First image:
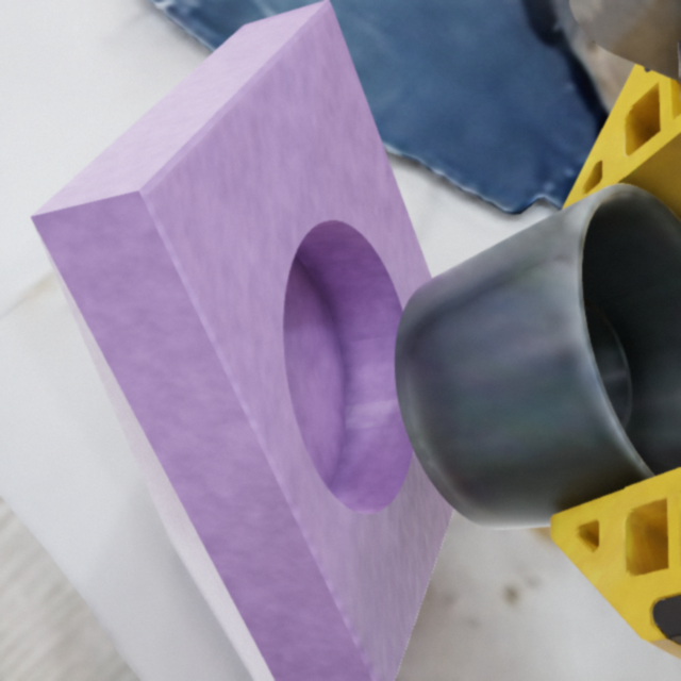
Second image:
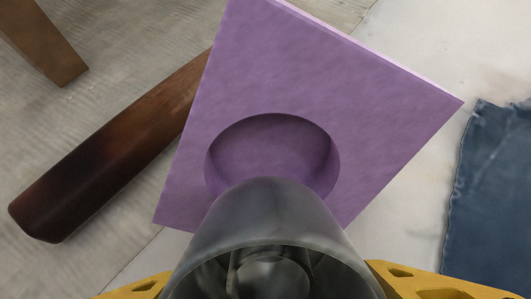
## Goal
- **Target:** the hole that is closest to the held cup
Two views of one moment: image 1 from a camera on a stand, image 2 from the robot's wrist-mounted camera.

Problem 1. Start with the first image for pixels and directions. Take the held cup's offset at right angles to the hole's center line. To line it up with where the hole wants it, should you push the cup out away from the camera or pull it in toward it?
Pull in
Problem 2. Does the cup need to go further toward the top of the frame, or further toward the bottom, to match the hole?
Further toward the top
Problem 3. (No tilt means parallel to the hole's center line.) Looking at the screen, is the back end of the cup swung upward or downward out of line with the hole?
upward
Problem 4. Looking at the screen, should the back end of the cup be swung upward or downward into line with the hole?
downward
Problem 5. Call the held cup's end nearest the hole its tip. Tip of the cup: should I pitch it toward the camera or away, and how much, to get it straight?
Toward, 15°
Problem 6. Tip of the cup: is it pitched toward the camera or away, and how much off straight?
Away, 15°
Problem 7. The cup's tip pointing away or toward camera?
away
